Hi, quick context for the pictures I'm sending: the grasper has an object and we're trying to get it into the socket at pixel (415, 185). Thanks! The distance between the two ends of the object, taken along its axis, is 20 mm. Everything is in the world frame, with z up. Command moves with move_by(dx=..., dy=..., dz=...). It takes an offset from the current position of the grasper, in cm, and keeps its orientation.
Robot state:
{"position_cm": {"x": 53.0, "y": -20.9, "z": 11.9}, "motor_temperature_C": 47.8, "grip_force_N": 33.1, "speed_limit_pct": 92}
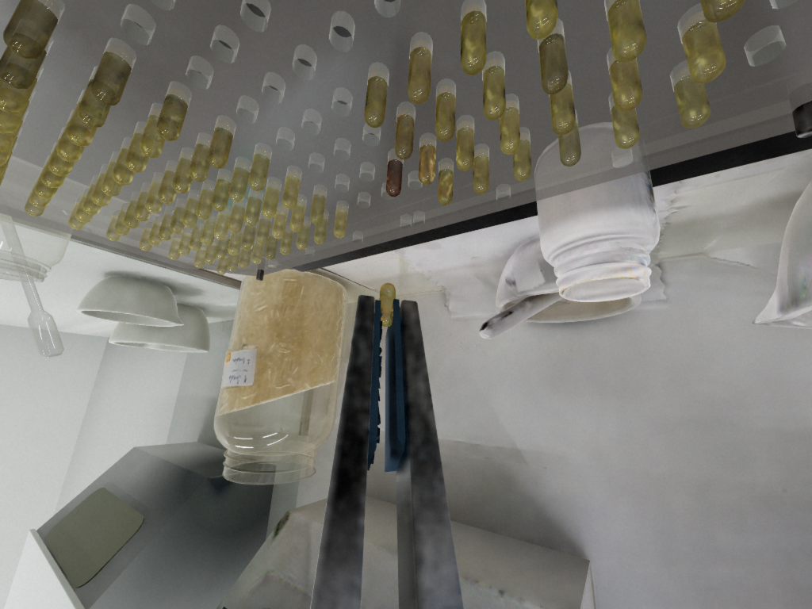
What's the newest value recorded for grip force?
33.1 N
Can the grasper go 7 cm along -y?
move_by(dx=0.0, dy=-7.0, dz=0.0)
